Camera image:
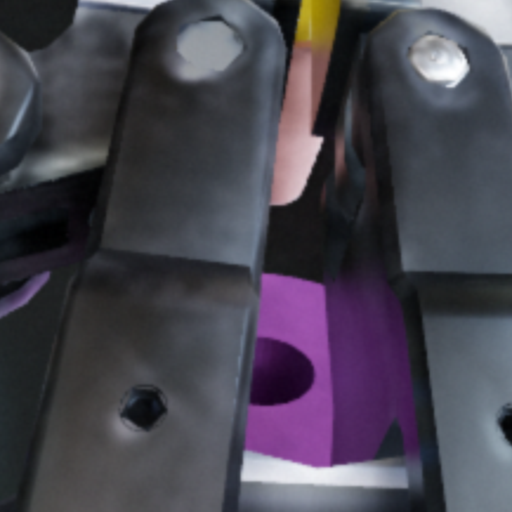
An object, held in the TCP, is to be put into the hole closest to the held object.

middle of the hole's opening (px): (259, 369)
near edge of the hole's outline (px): (255, 405)
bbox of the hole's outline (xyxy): [203, 336, 314, 405]
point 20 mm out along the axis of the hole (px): (275, 234)
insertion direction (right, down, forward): [-0.11, 0.95, 0.28]
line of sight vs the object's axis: 62°
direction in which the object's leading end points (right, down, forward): [-0.11, 0.95, 0.30]
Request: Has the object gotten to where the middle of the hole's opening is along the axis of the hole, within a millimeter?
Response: no
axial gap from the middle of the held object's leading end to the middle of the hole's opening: 25.1 mm
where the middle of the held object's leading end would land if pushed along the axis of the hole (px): (247, 367)
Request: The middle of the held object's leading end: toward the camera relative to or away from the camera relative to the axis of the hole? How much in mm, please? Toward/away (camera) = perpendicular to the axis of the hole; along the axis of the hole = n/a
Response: 0.1 mm away
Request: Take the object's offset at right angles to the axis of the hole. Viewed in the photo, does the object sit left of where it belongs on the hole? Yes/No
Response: Yes
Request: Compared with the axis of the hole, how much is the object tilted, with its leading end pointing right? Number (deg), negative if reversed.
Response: 0
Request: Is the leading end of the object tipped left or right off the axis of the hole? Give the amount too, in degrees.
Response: 0°
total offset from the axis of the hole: 1.6 mm
